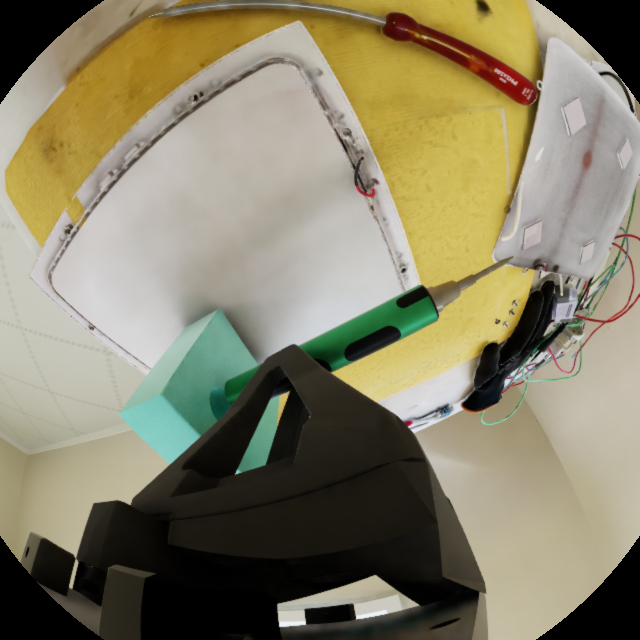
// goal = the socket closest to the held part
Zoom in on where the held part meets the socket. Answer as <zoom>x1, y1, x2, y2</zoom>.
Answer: <zoom>130, 310, 320, 500</zoom>
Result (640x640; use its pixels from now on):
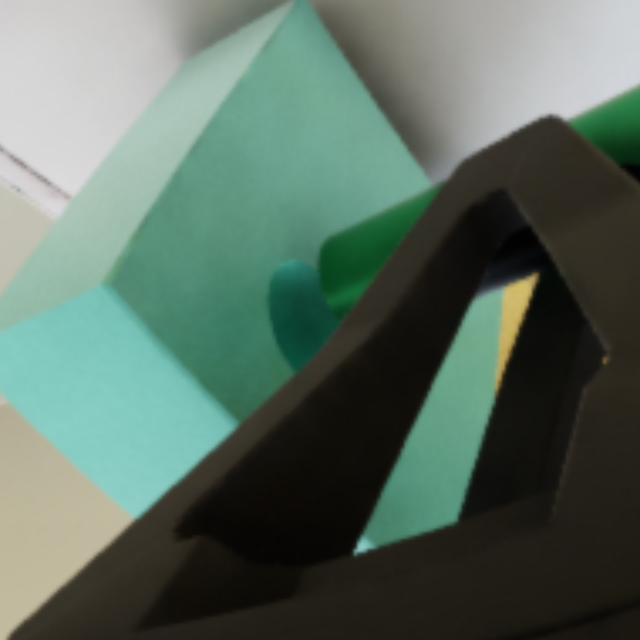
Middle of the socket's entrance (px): [314, 326]
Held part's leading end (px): [353, 287]
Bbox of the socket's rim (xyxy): [267, 260, 356, 393]
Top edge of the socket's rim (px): [287, 261]
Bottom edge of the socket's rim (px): [342, 391]
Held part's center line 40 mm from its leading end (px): [593, 178]
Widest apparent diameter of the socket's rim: 141 px
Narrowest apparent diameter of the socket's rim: 76 px
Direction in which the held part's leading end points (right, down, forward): [-0.87, 0.45, 0.22]
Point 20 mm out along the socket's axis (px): [433, 279]
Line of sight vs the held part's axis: 54°
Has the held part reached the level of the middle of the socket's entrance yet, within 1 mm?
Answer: No
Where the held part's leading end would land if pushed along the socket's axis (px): [328, 297]
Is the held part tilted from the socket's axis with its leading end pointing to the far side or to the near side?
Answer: Far side
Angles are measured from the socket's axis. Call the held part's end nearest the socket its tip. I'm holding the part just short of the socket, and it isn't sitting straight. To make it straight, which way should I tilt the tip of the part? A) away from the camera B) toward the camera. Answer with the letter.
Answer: B
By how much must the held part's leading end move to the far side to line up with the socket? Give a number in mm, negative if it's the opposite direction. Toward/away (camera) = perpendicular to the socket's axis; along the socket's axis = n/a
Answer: -6.4
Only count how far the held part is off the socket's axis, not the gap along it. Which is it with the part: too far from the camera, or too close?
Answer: Too far from the camera, 6.4 mm.
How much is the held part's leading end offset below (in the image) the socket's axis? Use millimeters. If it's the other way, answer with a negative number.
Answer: -3.1
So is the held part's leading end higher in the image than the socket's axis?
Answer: Yes
